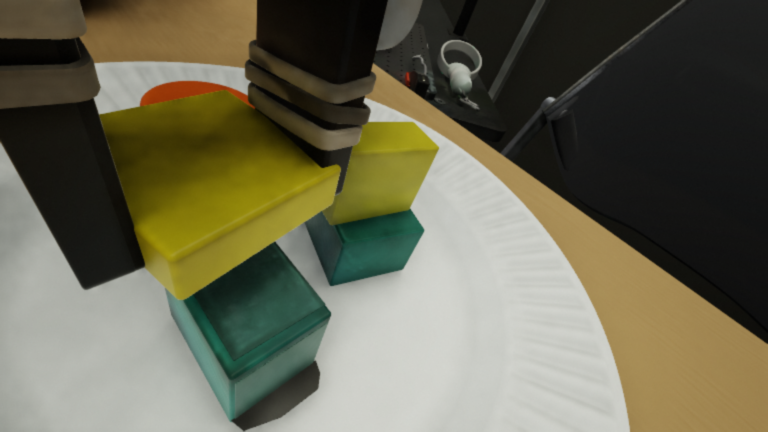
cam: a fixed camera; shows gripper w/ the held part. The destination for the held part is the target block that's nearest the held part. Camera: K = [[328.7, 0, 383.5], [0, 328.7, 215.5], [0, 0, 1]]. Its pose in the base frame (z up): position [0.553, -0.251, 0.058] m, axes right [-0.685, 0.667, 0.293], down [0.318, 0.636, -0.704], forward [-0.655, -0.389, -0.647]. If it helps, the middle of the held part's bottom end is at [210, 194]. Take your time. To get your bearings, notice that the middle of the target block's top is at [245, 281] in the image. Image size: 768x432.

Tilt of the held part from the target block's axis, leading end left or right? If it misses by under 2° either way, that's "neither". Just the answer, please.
neither
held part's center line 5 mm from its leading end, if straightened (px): [208, 171]
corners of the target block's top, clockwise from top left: [153, 249], [255, 215], [334, 312], [230, 380]
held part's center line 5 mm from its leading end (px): [208, 171]
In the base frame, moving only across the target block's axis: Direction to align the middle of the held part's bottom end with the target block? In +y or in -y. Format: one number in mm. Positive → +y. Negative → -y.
5
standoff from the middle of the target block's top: 24 mm
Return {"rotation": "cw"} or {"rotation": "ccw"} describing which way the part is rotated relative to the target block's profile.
{"rotation": "ccw"}
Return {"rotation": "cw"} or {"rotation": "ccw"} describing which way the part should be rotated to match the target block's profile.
{"rotation": "cw"}
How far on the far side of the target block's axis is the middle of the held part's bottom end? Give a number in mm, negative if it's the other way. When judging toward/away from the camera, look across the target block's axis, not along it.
2
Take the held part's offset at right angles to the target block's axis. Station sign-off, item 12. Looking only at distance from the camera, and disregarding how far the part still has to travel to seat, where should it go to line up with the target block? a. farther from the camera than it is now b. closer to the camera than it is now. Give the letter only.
b
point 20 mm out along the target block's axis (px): [247, 221]
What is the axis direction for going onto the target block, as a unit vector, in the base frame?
[0.00, 0.00, -1.00]
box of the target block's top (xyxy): [153, 215, 334, 380]
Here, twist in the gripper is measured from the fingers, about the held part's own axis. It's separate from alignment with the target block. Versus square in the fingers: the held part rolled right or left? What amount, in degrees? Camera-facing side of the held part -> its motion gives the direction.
10° right
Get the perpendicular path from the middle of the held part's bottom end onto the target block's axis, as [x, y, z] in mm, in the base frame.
[-4.4, 4.9, 0.0]
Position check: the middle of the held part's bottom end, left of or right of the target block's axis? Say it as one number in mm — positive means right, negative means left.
-6
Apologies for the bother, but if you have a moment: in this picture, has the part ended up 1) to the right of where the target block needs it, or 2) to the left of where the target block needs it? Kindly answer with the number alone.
2
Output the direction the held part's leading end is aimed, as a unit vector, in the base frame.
[-0.01, 0.01, -1.00]
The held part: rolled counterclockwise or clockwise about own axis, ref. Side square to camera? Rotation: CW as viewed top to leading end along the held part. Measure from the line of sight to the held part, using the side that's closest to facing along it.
counterclockwise
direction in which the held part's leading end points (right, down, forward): [-0.28, 0.71, 0.65]
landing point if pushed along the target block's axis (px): [215, 275]
